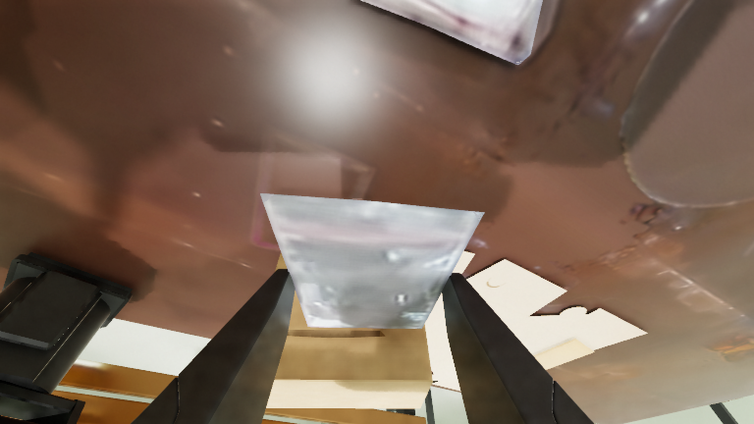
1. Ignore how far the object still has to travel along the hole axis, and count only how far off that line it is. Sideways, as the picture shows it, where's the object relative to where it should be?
Too far right

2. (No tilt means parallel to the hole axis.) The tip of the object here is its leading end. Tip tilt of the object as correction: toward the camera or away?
As correction, the tip should be tilted 7° toward the camera.

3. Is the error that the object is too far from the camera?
No

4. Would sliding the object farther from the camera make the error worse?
No

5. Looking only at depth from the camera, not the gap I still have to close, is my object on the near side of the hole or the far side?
It's on the near side.
